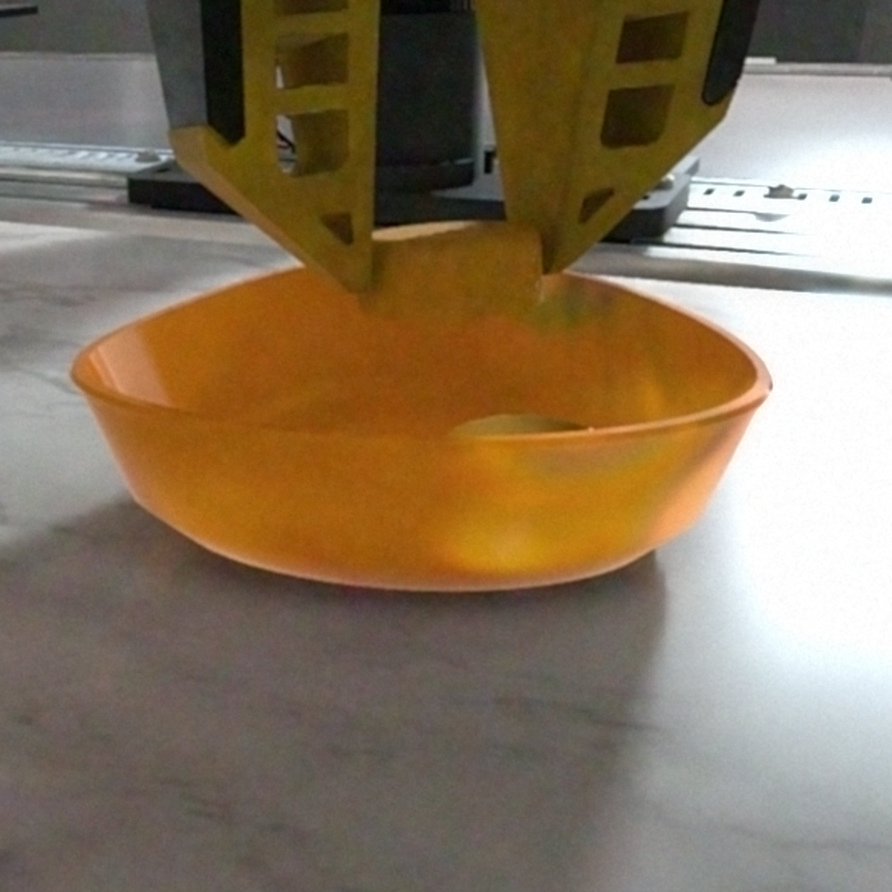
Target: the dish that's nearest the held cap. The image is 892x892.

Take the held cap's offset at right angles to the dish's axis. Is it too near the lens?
Yes
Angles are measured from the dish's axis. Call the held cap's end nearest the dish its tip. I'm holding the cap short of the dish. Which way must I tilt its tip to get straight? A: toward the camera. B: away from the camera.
B
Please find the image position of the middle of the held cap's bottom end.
(448, 304)
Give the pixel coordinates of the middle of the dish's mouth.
(410, 334)
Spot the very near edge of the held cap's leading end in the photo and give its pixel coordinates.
(448, 320)
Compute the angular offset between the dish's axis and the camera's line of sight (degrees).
73 deg
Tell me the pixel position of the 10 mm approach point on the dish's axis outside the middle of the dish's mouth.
(412, 277)
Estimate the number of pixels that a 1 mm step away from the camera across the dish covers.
1.7
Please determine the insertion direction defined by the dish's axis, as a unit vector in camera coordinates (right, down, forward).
[0.03, 0.93, 0.37]
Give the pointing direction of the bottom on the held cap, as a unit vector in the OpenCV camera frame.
[0.08, 0.97, 0.24]
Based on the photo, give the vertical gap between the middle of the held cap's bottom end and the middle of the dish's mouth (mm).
6.5 mm
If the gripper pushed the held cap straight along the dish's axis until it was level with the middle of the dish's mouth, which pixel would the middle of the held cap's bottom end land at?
(447, 342)
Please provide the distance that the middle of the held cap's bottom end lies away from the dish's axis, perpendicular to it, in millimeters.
7.5 mm
